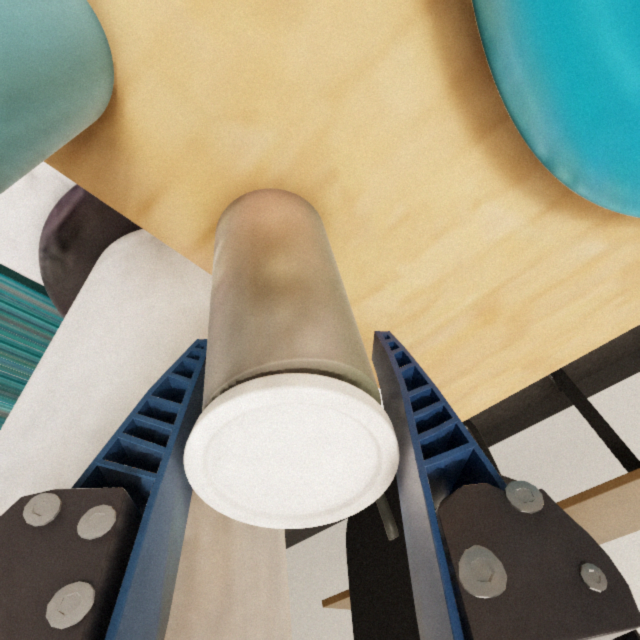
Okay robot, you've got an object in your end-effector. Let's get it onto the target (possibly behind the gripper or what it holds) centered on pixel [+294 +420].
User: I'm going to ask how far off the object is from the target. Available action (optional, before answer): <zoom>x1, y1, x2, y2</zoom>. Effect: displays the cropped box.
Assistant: <zoom>120, 250, 510, 640</zoom>
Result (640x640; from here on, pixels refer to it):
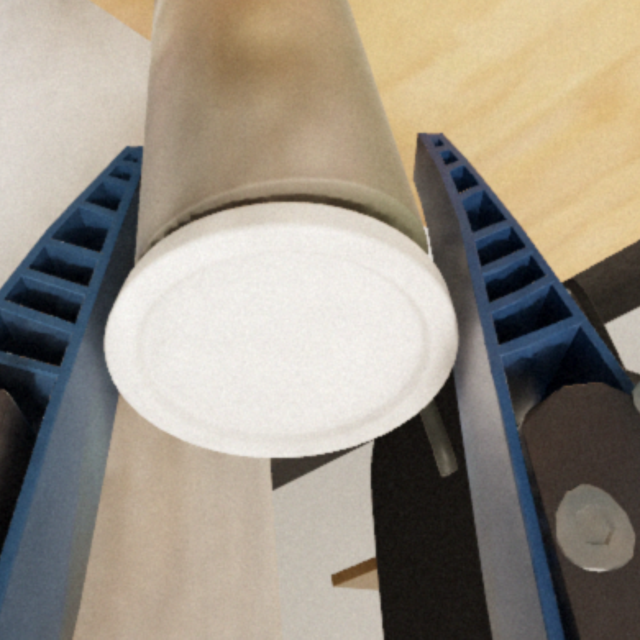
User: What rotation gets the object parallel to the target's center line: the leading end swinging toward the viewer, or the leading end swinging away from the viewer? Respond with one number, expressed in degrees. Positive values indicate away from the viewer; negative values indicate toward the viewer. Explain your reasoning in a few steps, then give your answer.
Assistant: If it were straight, the object would be seen about 61° from end-on
It's seen about 51° from end-on
Its back end leans 61 - 51 = 10° toward the viewer, so its leading end points away from the viewer
Answer: -10
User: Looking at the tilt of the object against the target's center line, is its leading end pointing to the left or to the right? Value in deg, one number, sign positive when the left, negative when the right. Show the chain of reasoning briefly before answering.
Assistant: Leading end at (285, 327)
10 mm back along its center line: (283, 399)
If it were straight, that would be at (294, 406)
The difference has a component of 10.0 px to the left
At about 8.84 px/mm, that's 10.0 / 8.84 = 1.1 mm
Its back end leans asin(1.1 / 10) = 6° that way, so its leading end points to the right
Answer: -6
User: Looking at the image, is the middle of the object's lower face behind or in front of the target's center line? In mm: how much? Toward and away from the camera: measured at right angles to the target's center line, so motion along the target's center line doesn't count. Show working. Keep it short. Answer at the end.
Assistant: Leading end at (285, 327), target at (287, 279)
Gap along the axis ≈ 5.6 mm
Pushed straight on, it lands at (280, 289)
Its miss has a component of 8.7 px away from the viewer
Scale that way ≈ 4.26 px/mm
Offset = 8.7 / 4.26 = 2.0 mm
Answer: 2.0 mm behind
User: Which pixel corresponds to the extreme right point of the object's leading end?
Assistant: (451, 316)
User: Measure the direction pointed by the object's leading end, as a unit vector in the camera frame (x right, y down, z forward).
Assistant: [-0.04, -0.52, 0.85]
